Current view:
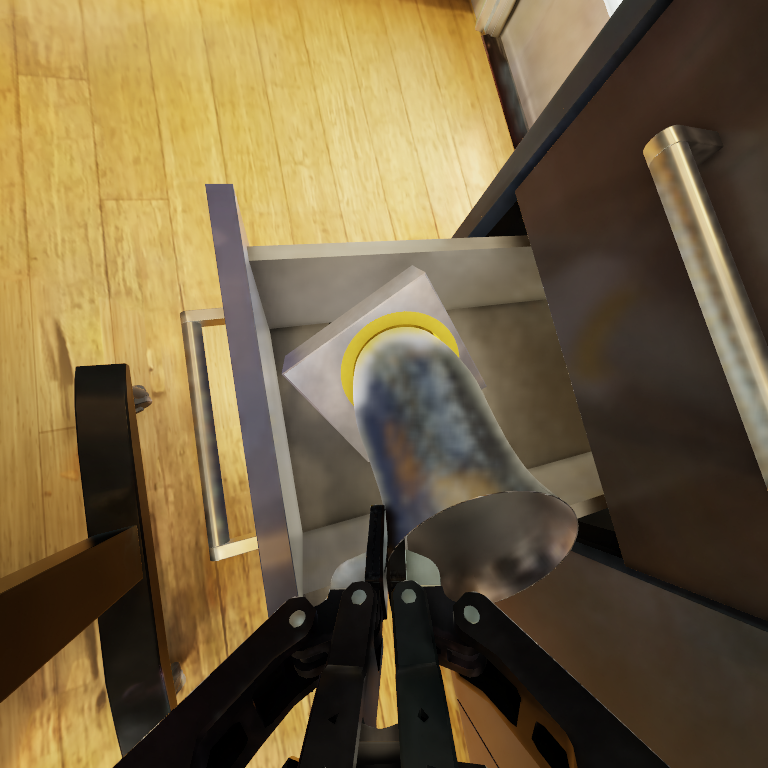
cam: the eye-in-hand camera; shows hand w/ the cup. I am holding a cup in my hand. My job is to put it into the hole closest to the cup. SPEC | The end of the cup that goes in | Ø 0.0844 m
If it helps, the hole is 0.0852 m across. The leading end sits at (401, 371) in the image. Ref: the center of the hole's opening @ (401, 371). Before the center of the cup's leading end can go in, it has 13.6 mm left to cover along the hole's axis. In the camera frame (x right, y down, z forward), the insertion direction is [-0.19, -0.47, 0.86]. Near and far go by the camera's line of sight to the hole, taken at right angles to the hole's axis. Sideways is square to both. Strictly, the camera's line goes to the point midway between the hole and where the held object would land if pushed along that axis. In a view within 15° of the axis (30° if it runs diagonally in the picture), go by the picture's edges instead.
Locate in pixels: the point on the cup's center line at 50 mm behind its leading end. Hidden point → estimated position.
(416, 406)

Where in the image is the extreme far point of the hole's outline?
(420, 405)

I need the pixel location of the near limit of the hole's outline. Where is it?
(379, 331)

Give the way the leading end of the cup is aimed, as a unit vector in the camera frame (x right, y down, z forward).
[-0.15, -0.51, 0.85]

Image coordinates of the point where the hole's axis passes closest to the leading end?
(405, 378)

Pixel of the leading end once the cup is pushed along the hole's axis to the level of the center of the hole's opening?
(398, 364)

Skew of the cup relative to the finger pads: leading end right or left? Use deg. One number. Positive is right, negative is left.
-10

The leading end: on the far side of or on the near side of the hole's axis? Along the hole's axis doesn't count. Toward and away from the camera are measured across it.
near side

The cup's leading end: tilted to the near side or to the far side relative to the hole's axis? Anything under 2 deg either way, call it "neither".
neither

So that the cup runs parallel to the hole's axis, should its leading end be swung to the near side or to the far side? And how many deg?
far side, 1 deg

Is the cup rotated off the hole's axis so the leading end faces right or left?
right

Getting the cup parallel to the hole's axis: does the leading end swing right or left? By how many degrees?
left, 3 deg
